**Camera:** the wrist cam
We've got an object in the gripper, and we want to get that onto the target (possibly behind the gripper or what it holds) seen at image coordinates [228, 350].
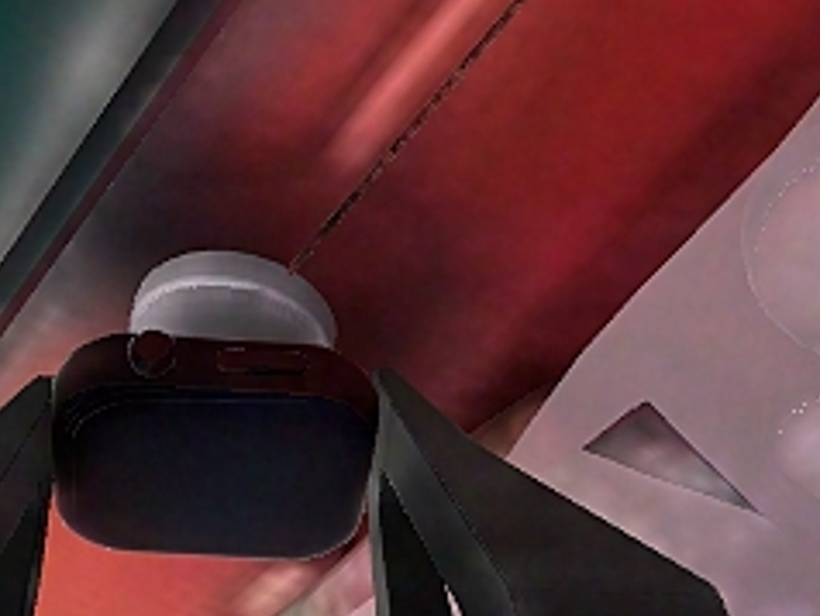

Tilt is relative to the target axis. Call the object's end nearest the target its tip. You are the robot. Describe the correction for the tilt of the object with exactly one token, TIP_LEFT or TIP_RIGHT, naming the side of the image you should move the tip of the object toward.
TIP_RIGHT
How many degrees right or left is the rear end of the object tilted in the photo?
8° right.
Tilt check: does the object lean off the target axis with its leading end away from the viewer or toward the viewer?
Away
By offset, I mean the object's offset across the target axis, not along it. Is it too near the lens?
No
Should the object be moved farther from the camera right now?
No
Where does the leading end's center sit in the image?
(215, 412)
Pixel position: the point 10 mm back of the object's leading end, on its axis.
(210, 475)
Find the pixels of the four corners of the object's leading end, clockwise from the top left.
(70, 319), (370, 338), (344, 494), (74, 478)
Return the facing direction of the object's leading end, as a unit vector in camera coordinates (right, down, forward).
[0.02, -0.60, 0.80]
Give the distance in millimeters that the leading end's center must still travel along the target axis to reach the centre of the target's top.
9 mm
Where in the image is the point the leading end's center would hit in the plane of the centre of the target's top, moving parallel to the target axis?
(227, 357)
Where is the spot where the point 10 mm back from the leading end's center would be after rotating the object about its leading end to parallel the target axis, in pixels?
(201, 474)
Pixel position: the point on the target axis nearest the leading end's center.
(216, 404)
